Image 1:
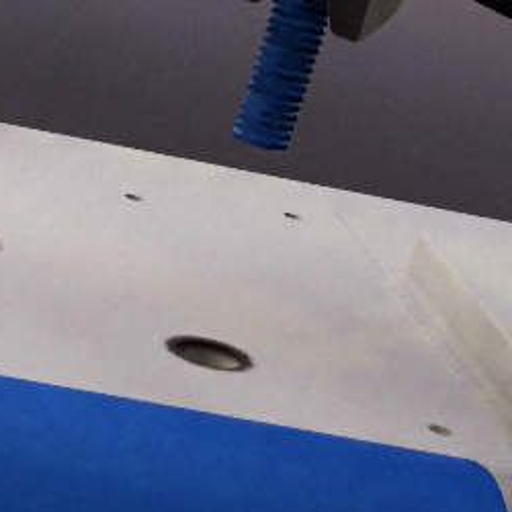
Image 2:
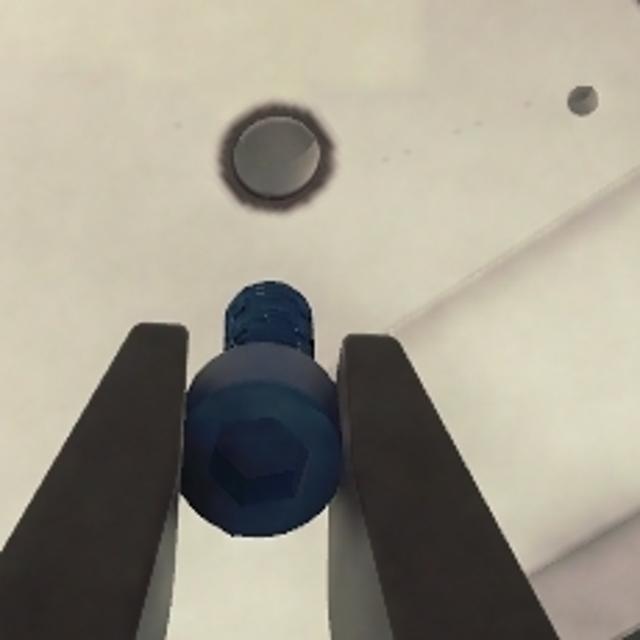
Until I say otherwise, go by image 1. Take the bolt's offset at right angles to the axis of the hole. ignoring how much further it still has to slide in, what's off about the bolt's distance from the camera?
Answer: it's too close

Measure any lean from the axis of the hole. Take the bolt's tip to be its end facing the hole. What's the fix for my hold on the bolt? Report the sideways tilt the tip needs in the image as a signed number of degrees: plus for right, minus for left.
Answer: 2°

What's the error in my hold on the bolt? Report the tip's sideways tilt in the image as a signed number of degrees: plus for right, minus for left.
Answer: -2°

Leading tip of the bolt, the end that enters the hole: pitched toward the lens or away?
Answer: Toward the lens

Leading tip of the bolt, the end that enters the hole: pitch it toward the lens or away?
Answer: Away

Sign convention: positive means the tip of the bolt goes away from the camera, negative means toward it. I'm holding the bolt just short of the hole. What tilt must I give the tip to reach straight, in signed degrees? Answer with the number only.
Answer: 6

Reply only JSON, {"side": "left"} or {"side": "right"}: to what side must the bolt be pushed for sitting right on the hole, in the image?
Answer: {"side": "right"}

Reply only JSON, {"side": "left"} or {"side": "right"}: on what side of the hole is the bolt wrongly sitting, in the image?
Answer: {"side": "left"}

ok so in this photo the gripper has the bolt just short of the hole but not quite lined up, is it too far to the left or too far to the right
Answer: too far to the left
